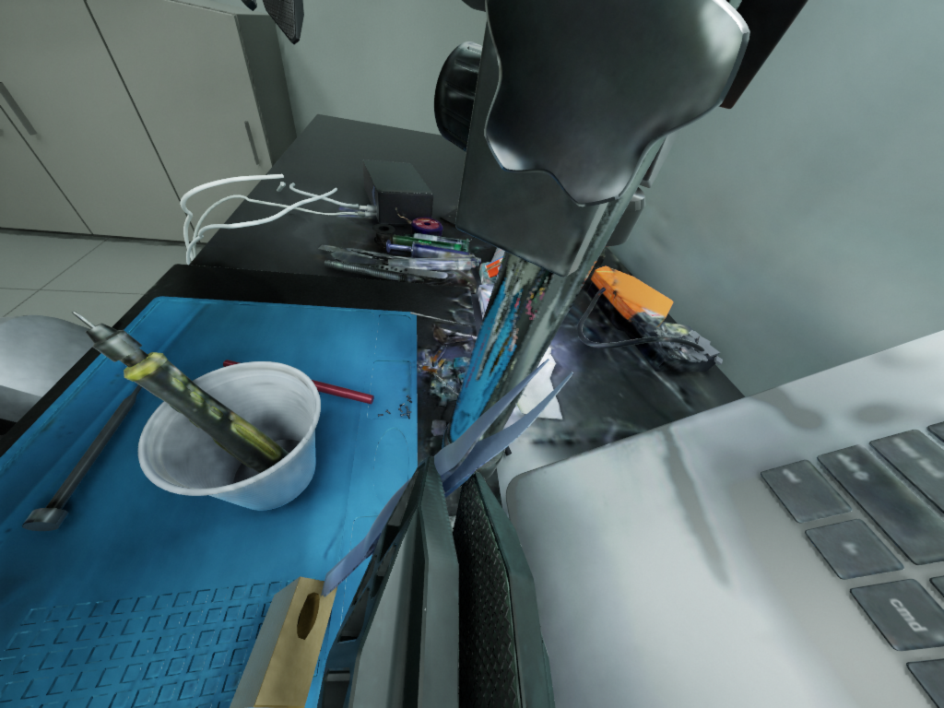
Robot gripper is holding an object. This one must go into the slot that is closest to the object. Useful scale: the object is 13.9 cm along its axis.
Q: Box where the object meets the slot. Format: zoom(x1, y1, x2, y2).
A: zoom(260, 530, 410, 680)
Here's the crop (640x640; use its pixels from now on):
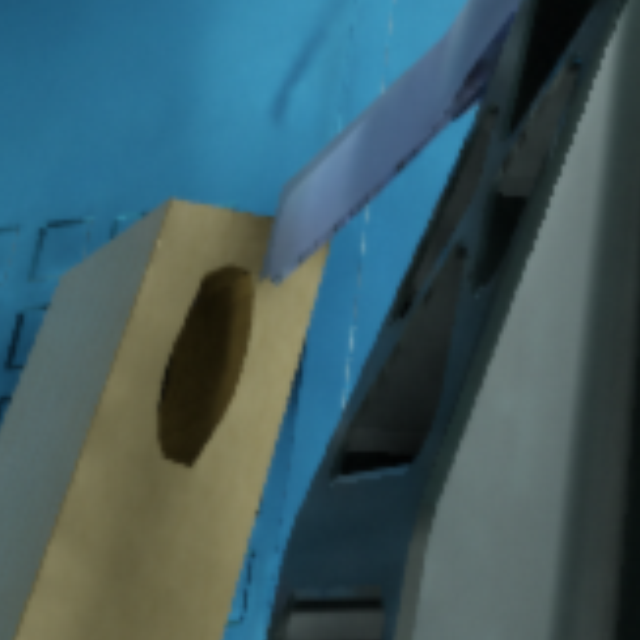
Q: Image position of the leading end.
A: (277, 233)
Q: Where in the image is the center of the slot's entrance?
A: (207, 360)
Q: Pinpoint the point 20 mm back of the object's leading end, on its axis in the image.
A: (359, 159)
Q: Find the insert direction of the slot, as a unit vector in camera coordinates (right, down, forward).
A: [-0.61, 0.60, 0.51]
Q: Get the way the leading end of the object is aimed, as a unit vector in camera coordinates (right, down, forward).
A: [-0.59, 0.67, 0.45]
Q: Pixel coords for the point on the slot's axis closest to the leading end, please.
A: (213, 357)
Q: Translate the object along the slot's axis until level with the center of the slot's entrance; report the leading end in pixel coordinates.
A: (270, 237)
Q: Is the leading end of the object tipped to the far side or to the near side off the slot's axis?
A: near side
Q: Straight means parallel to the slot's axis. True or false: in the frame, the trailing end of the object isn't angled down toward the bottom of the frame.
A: True
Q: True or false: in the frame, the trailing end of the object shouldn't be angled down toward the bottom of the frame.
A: False
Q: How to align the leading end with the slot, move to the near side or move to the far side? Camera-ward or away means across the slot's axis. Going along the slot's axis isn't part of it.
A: near side
